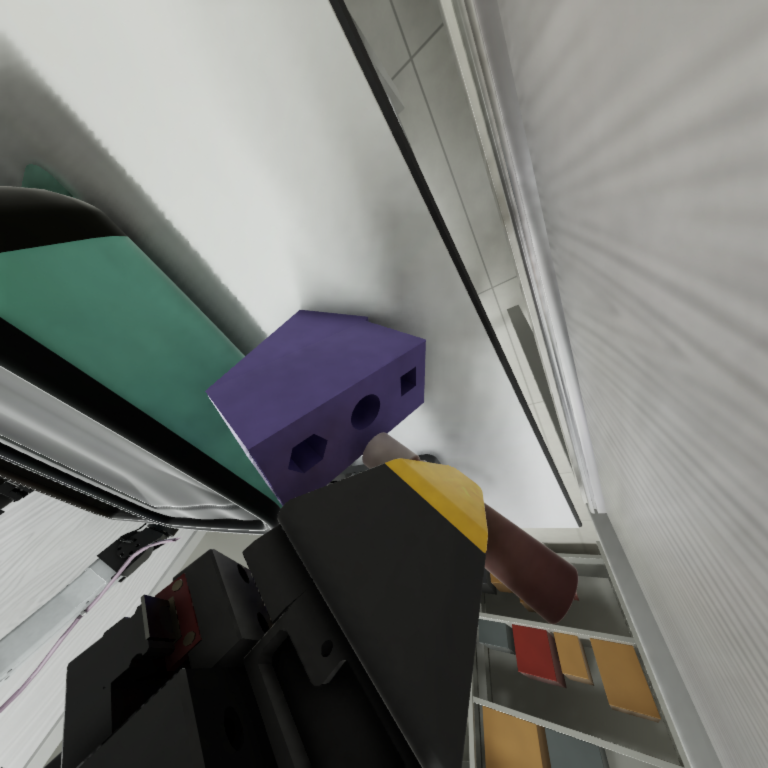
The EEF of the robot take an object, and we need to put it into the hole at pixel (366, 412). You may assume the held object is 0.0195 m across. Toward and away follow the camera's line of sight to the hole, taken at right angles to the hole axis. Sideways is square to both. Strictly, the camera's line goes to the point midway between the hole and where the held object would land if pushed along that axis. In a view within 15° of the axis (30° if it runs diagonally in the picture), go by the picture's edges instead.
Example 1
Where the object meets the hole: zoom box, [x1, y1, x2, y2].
[270, 350, 420, 500]
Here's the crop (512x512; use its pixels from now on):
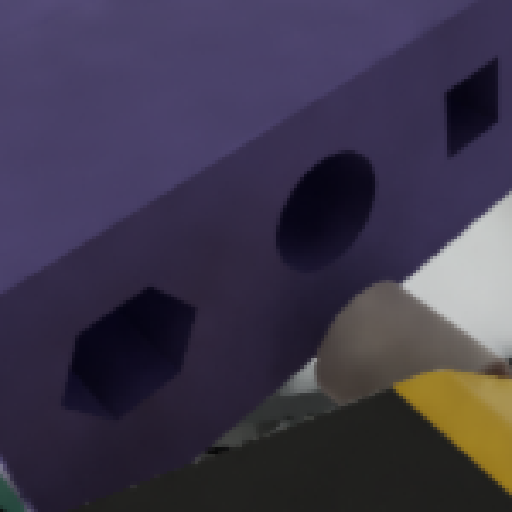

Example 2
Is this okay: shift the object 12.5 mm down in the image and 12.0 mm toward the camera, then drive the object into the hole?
Not yet. That move goes the wrong way. Tilt the object's back end 4° toward the camera, pivoting on its leading end. Shift the object 12.5 mm up in the image and 12.0 mm toward the camera. Then guide it straight in.
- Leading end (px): (357, 333)
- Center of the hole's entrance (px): (328, 212)
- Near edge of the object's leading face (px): (331, 319)
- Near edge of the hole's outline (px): (295, 185)
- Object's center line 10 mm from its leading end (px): (405, 371)
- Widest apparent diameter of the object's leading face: 130 px
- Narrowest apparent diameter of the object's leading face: 56 px
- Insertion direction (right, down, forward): [-0.72, -0.36, 0.59]
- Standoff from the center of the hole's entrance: 9.0 mm
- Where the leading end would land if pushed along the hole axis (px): (318, 304)
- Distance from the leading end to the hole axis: 17.3 mm
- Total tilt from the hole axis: 4°
